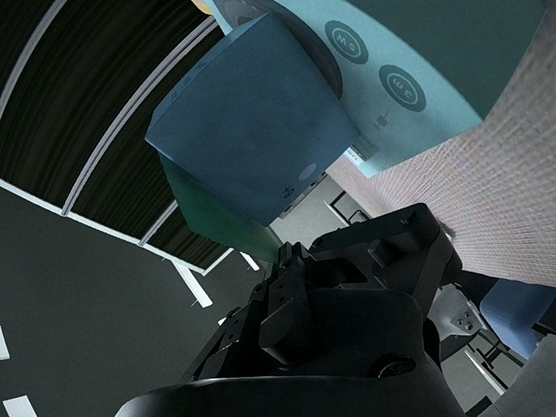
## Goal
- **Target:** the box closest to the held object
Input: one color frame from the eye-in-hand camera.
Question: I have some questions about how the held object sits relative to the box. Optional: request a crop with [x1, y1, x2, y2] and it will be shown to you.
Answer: [80, 40, 420, 380]
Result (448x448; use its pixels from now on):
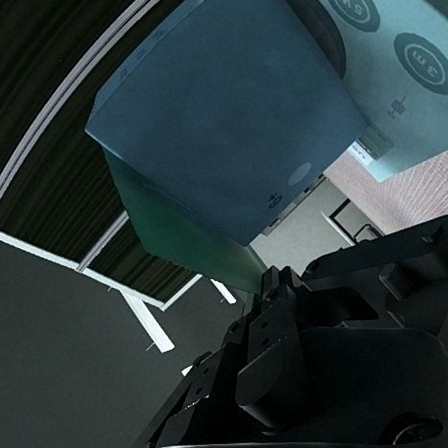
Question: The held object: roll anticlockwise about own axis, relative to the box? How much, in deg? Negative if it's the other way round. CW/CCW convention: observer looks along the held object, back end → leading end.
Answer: -12
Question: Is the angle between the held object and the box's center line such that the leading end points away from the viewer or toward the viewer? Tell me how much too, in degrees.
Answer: 0°
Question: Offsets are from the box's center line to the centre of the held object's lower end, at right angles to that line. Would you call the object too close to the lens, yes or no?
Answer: Yes
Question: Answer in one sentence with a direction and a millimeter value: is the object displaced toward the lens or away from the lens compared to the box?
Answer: It is displaced 6 mm toward the lens.
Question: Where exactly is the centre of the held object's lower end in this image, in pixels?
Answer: (200, 214)
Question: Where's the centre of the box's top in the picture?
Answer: (162, 165)
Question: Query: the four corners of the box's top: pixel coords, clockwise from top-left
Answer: (94, 94), (206, 183), (246, 250), (82, 132)
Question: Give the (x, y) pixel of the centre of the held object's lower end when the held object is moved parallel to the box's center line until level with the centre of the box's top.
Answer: (205, 209)
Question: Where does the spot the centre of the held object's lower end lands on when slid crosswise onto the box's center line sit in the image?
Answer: (158, 170)
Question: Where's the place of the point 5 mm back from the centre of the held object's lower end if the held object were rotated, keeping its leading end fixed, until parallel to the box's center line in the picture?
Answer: (193, 221)
